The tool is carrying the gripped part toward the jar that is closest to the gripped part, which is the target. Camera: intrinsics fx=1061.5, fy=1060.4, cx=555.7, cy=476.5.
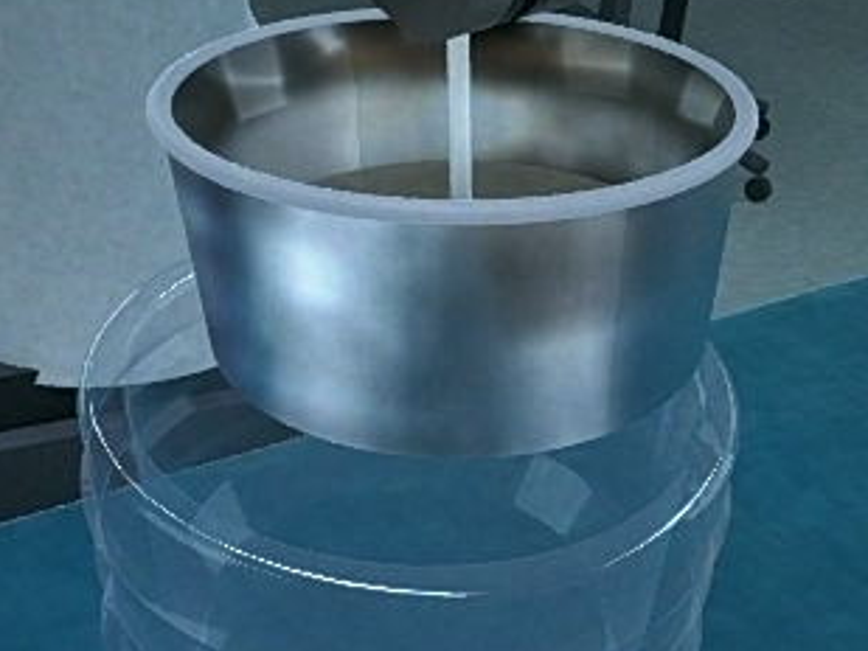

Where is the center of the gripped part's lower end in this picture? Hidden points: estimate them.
(463, 313)

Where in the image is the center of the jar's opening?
(424, 360)

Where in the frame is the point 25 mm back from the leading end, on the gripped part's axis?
(458, 47)

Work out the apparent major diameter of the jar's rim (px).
583 px

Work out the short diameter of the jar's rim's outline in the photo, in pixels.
334 px

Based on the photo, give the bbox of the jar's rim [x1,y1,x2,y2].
[123, 225, 705, 562]

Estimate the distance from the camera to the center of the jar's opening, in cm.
10.3 cm

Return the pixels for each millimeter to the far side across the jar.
5.9

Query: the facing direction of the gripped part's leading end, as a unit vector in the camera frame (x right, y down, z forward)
[-0.04, 0.79, 0.61]

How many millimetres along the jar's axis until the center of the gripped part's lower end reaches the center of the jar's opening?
2.7 mm

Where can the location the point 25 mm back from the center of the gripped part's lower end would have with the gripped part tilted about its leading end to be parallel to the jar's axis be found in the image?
(482, 53)

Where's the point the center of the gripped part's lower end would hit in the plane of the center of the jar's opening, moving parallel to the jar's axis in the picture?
(461, 337)

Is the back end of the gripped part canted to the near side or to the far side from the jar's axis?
far side

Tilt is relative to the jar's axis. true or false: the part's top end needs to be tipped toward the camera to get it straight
true

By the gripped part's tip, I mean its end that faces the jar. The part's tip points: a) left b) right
b

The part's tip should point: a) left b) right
a

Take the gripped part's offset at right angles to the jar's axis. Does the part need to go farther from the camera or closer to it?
Closer to the camera, by 4.5 mm.

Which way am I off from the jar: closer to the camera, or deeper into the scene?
Deeper into the scene.
